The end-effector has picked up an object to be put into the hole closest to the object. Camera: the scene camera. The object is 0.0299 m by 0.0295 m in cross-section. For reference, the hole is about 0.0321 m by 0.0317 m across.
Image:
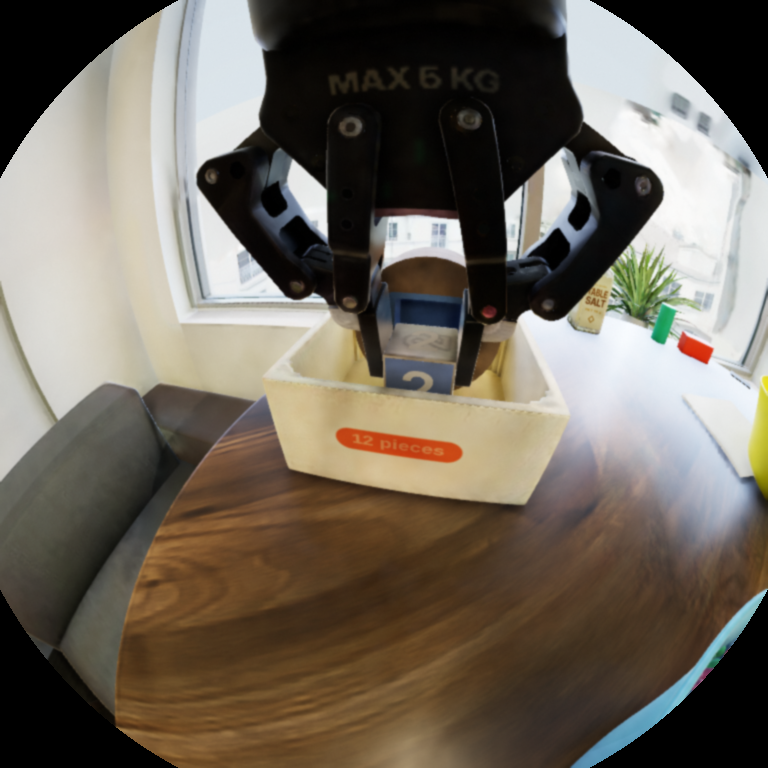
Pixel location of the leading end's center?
(425, 351)
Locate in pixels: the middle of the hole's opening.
(427, 331)
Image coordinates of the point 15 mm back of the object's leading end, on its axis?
(421, 368)
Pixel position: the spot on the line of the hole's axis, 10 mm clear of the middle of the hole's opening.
(425, 340)
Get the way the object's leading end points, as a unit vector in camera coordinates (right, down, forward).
[0.22, -0.61, 0.76]
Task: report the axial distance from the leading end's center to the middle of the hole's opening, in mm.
1.5
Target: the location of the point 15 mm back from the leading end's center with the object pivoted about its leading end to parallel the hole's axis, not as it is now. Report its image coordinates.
(422, 366)
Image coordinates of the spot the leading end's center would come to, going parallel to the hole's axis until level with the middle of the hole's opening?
(425, 349)
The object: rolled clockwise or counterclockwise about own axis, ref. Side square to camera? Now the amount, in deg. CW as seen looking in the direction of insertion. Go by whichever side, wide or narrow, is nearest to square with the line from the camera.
7° counterclockwise
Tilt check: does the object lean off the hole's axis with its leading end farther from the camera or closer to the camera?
Closer
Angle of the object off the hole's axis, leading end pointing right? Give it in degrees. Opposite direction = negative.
0
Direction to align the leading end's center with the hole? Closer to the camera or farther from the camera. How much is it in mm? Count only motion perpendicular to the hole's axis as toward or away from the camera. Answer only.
9.6 mm closer
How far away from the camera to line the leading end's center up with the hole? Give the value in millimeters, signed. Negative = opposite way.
-9.6
